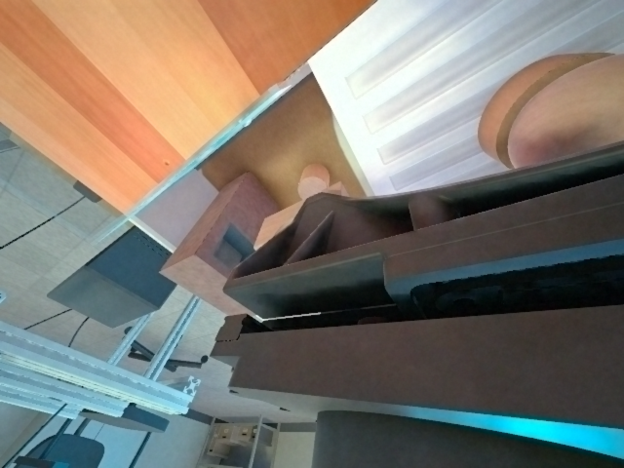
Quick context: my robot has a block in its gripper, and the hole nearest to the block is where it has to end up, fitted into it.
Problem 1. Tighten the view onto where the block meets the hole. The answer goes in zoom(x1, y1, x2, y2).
zoom(160, 190, 310, 340)
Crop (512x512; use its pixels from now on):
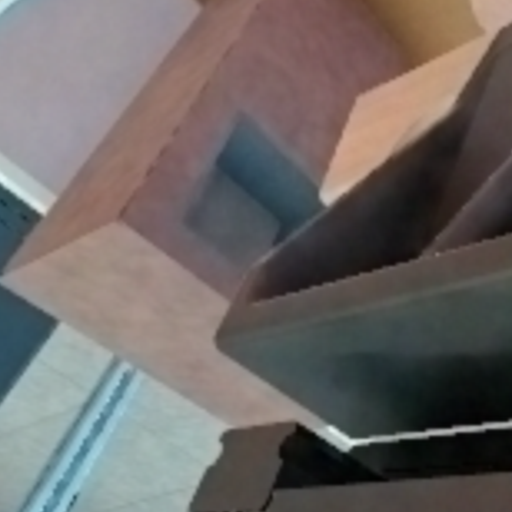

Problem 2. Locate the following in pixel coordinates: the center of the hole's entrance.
[266, 210]

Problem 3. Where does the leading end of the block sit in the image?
[382, 189]

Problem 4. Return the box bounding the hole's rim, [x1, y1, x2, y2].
[180, 114, 333, 311]

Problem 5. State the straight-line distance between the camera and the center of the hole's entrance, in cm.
17.4 cm

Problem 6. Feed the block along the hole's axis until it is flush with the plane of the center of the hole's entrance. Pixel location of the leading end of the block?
[271, 236]

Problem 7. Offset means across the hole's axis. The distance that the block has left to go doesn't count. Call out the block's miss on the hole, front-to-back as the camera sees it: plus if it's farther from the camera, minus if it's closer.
-2 mm

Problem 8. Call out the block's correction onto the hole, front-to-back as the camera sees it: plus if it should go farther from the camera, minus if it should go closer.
+2 mm

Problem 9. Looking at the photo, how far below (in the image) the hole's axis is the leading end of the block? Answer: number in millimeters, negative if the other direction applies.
6

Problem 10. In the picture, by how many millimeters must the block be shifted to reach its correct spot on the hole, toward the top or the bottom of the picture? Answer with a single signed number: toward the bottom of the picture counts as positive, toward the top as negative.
-6 mm

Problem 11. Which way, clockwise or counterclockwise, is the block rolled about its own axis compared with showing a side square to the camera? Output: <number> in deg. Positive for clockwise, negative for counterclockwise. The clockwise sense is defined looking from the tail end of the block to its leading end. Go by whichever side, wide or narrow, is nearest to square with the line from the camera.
-34
